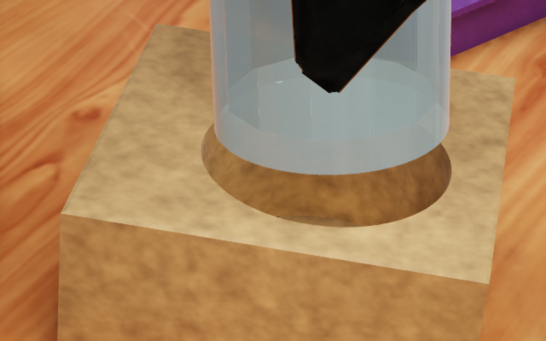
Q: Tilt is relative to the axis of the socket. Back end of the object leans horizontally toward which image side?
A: Left
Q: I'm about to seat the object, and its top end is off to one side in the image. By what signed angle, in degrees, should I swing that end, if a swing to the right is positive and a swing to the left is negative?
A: 7°
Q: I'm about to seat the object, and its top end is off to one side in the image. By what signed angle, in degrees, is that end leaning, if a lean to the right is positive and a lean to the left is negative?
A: -7°
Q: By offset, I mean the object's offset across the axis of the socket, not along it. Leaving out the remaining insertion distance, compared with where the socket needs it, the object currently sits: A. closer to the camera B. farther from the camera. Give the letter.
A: B
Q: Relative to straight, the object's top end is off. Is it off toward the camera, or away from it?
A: away
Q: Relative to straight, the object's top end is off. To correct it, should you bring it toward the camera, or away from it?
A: toward
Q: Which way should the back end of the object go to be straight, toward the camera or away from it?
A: Toward the camera, by 5°.
